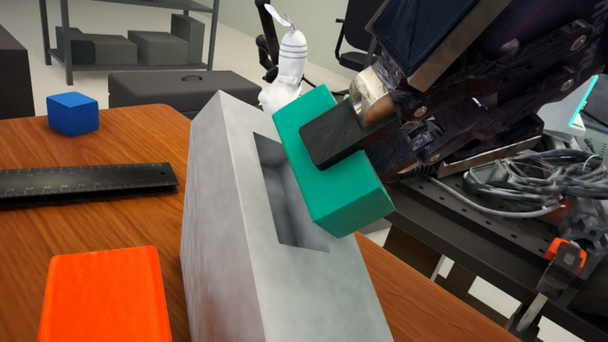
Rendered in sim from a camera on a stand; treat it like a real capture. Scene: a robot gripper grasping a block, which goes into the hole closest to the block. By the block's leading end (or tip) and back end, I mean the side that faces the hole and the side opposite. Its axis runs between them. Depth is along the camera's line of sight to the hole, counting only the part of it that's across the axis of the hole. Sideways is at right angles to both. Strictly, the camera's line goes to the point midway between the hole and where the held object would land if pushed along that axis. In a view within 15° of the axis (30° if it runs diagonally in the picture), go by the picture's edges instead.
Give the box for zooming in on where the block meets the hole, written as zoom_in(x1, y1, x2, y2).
zoom_in(180, 60, 430, 310)
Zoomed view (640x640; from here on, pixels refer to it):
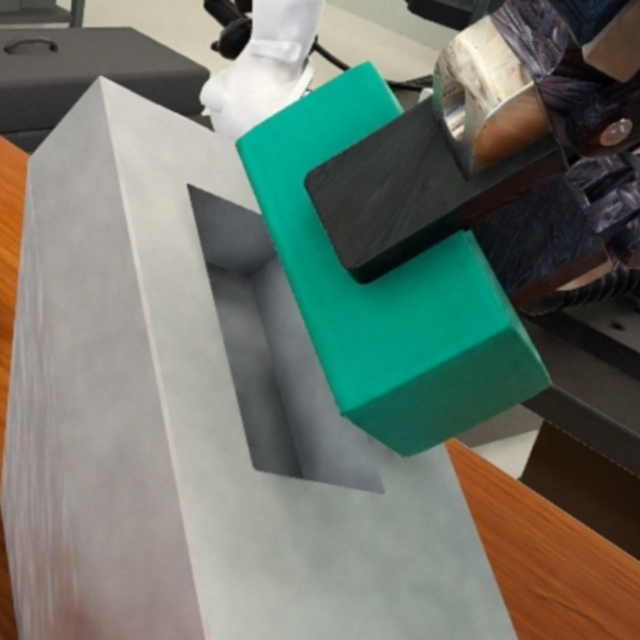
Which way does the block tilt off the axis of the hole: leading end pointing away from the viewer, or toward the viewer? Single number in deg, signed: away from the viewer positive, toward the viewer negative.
-16
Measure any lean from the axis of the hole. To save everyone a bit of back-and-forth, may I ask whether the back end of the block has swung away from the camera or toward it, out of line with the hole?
Away
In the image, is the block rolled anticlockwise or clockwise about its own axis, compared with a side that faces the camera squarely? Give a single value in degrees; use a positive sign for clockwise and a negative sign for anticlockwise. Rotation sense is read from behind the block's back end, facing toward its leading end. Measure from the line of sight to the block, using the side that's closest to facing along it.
+32
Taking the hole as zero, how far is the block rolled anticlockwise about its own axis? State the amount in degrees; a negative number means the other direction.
+4
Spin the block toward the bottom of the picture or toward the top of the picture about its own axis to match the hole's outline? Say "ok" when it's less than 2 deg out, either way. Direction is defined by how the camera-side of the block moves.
Up
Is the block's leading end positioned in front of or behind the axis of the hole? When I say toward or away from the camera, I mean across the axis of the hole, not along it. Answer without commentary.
In front
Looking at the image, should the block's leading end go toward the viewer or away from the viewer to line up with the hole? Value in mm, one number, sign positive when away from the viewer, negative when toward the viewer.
+3
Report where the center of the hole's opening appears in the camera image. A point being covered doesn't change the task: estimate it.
[280, 331]
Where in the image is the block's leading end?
[316, 295]
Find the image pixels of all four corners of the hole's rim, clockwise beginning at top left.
[184, 181], [300, 231], [386, 495], [253, 470]
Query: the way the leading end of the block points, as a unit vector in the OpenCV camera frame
[-0.85, 0.49, 0.20]
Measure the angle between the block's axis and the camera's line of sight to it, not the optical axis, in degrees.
78 deg
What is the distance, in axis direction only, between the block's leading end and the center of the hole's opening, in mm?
12 mm
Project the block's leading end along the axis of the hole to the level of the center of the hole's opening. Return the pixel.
[271, 333]
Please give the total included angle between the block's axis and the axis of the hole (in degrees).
19 deg
